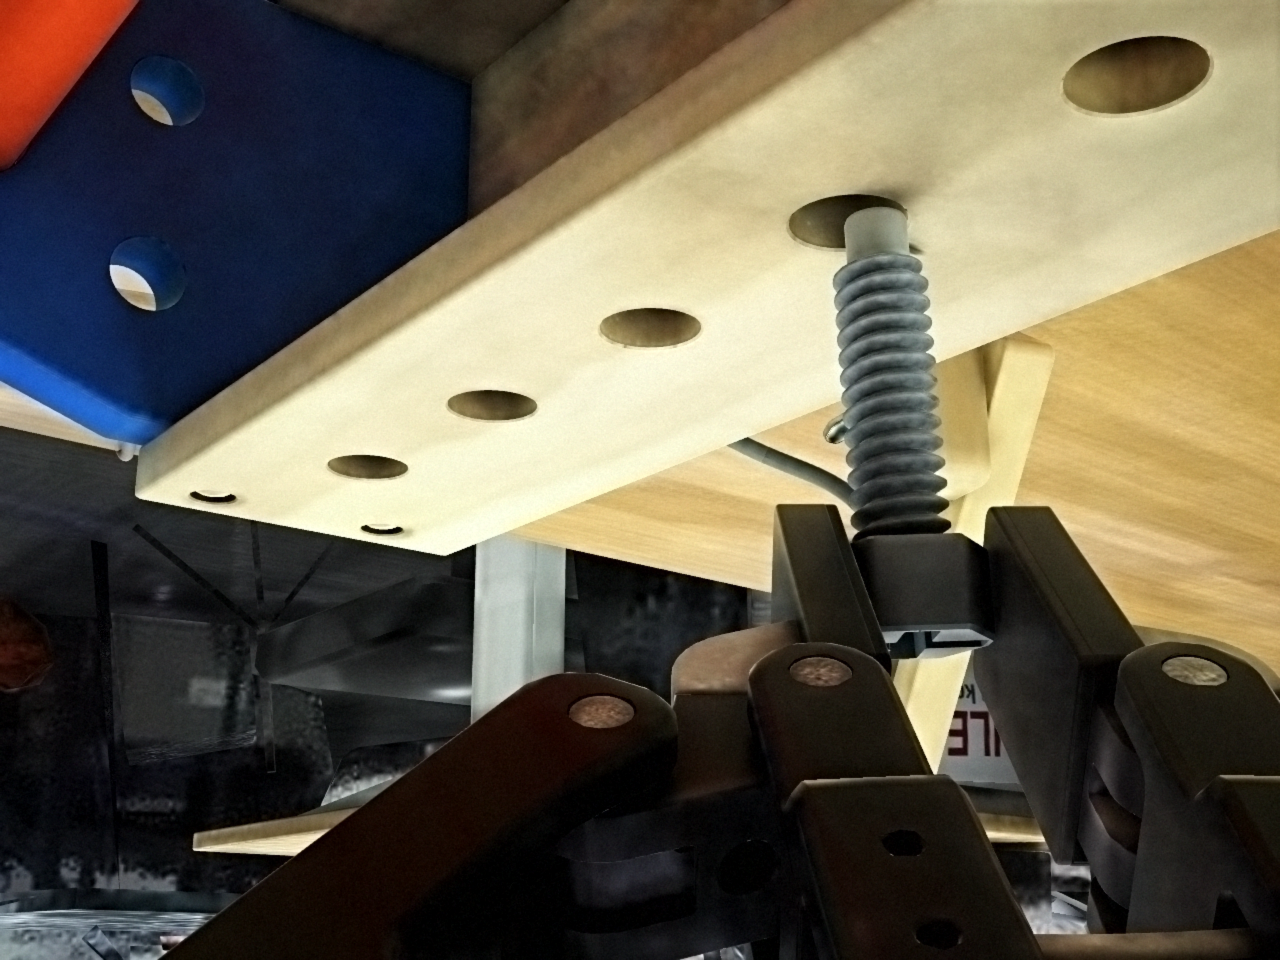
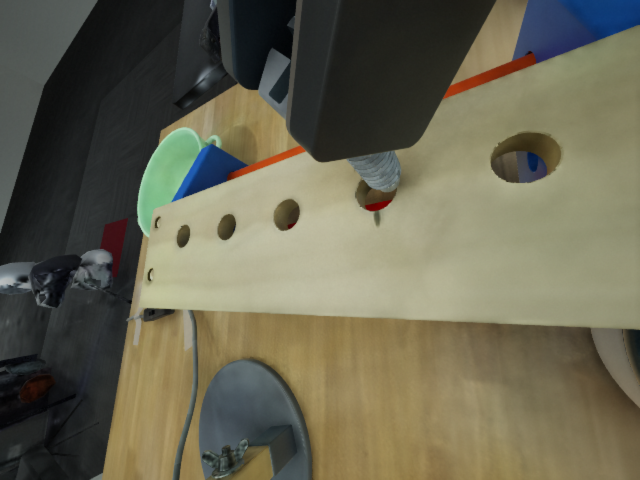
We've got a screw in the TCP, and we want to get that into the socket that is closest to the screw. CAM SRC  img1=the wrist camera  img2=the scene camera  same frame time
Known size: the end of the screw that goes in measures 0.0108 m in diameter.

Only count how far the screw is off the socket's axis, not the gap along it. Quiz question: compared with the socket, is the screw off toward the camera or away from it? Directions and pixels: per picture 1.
Toward it
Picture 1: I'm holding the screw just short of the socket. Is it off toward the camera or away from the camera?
It's off toward the camera.
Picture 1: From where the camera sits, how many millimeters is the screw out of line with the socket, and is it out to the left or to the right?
3.2 mm, to the right
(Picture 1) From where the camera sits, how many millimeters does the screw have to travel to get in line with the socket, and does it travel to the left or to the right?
3.2 mm, to the left
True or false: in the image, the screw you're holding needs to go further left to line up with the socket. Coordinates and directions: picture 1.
True
